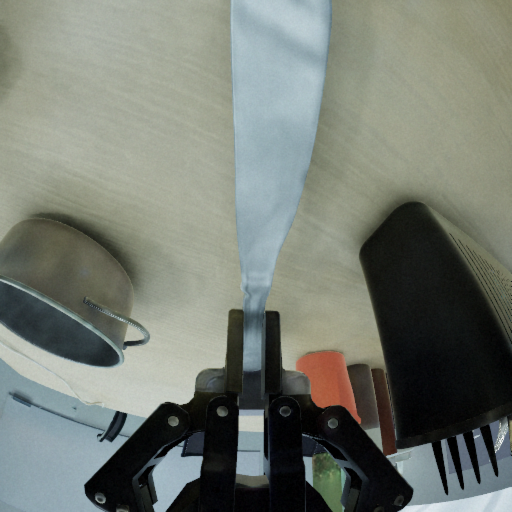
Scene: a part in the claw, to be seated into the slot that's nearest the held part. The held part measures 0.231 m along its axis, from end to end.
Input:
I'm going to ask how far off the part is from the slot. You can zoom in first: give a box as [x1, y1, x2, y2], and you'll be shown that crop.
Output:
[210, 310, 310, 410]
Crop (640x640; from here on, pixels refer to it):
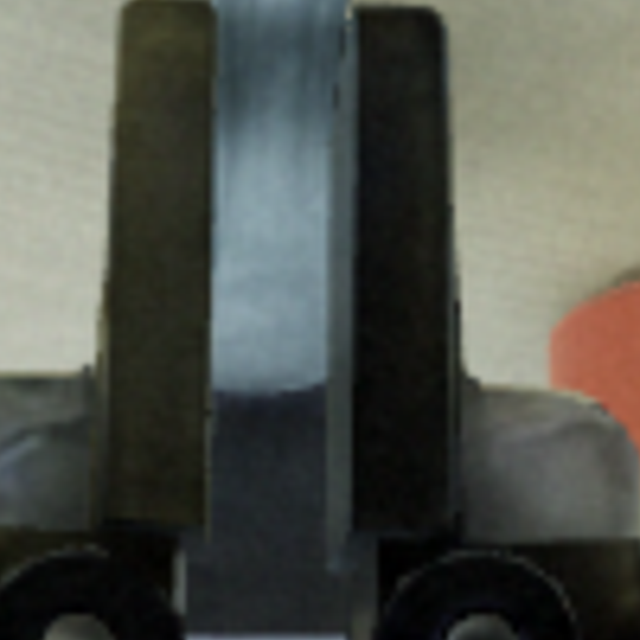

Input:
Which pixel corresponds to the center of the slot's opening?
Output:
(295, 398)

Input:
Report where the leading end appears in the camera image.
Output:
(252, 384)

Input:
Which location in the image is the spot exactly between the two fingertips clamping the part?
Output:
(281, 48)

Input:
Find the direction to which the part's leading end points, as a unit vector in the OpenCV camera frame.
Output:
[-0.05, 0.67, 0.74]

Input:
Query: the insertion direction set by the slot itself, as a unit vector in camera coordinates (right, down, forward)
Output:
[-0.08, 0.67, 0.74]

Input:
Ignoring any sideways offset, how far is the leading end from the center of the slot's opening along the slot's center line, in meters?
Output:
Unclear from this far: about 0.0000 to 0.0090 m. A closer look would settle it.

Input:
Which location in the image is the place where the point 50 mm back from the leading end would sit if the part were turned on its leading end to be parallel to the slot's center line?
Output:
(285, 221)

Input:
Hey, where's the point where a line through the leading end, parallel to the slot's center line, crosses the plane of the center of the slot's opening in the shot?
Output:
(250, 391)

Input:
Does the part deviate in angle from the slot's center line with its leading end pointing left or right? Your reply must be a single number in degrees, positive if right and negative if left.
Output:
2

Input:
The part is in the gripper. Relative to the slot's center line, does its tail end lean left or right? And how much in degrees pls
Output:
Left, 2°

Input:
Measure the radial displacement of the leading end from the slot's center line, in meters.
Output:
0.0052 m
